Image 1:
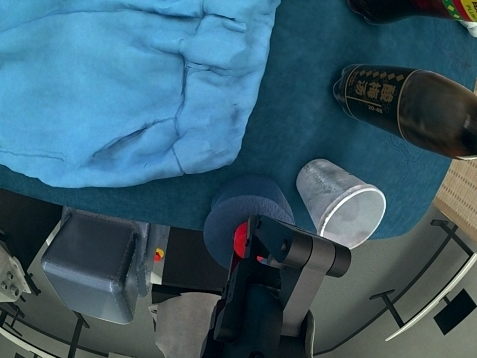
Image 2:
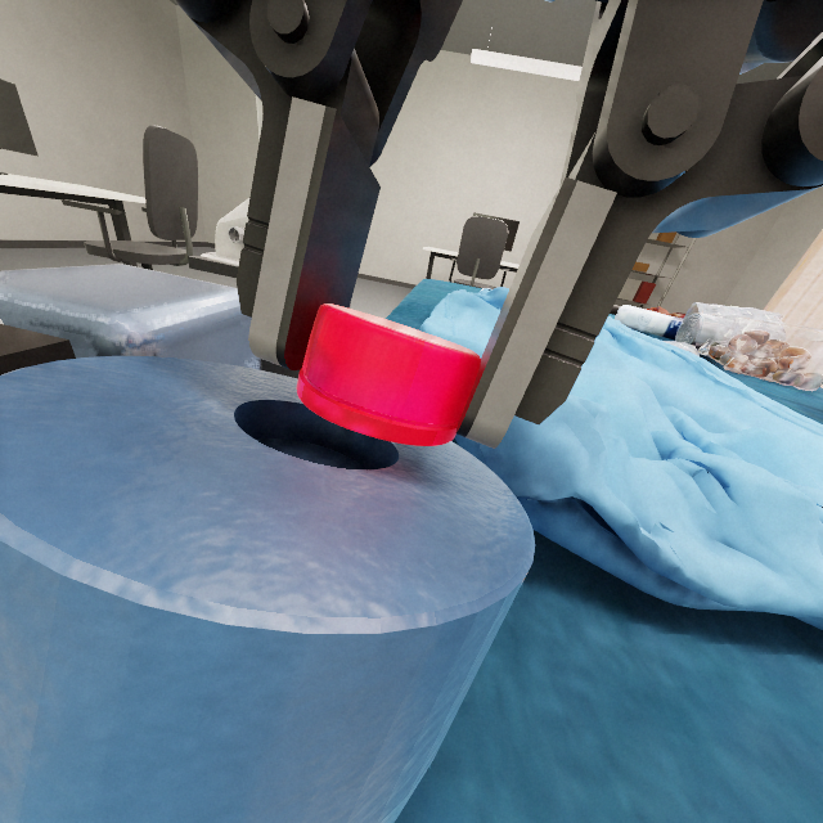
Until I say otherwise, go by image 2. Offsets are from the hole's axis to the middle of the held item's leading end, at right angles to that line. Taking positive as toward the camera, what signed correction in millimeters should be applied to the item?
-2.3 mm
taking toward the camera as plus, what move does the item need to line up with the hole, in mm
-2.3 mm
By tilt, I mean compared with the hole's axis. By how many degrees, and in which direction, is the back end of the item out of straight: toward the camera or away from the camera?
5°, toward the camera
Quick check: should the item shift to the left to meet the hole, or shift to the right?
It should shift to the left.
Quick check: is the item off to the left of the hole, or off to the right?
It's off to the right.
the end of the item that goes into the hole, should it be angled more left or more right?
left
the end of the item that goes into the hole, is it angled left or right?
right
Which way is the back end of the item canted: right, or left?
It's canted left.
